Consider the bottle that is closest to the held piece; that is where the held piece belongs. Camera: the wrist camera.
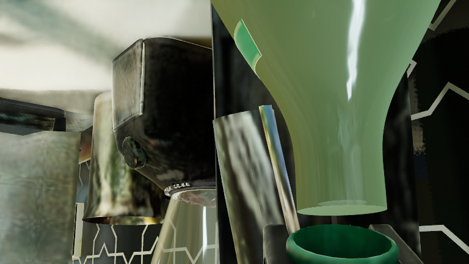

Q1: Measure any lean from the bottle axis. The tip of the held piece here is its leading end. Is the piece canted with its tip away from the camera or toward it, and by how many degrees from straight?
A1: Tip toward the camera, 23°

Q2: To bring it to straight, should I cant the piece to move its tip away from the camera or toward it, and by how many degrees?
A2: Tip away from the camera, 23°

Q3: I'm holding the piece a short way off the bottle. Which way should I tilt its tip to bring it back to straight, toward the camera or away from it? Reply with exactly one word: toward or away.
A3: away

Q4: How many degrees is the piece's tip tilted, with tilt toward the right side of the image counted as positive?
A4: 5°
